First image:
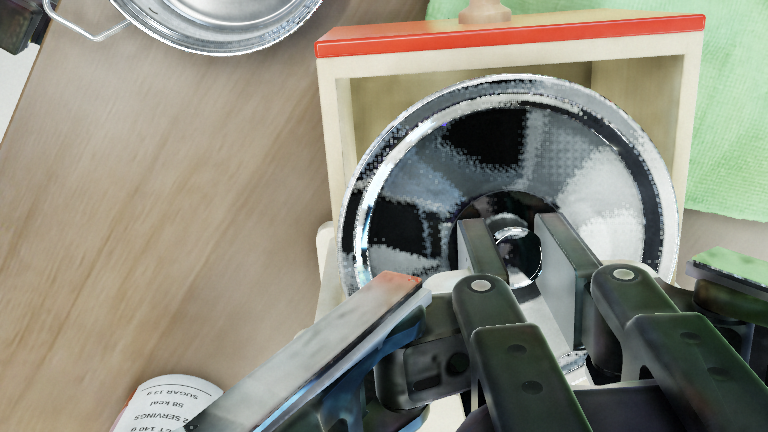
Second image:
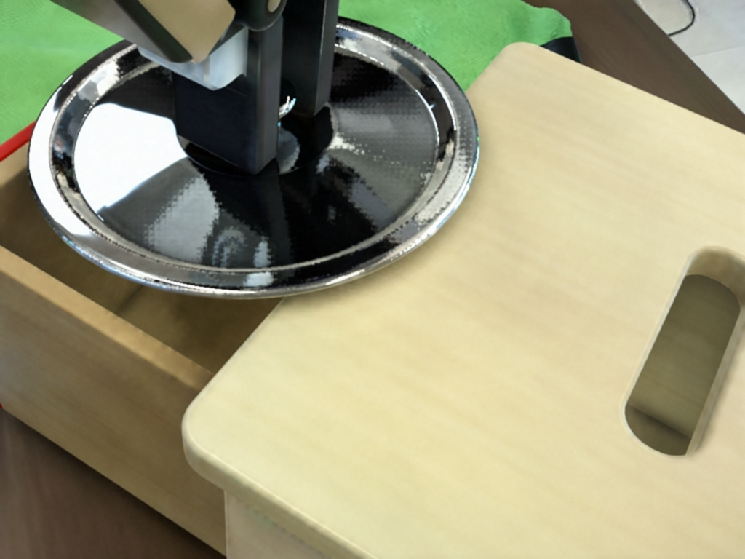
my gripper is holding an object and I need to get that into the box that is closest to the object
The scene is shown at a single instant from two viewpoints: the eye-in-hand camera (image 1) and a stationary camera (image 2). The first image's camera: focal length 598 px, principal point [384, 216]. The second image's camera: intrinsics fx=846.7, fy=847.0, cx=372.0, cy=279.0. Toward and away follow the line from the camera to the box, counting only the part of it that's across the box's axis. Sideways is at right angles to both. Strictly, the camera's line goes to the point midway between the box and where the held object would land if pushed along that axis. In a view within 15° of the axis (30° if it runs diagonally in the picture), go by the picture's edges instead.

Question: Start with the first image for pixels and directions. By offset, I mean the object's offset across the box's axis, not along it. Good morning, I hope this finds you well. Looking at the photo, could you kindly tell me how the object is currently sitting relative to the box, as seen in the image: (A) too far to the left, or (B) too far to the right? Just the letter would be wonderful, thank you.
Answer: A
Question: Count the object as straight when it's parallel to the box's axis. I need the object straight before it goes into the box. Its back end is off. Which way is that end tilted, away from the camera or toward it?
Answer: Toward the camera.
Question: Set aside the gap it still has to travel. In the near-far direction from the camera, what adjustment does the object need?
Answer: Move it farther from the camera.
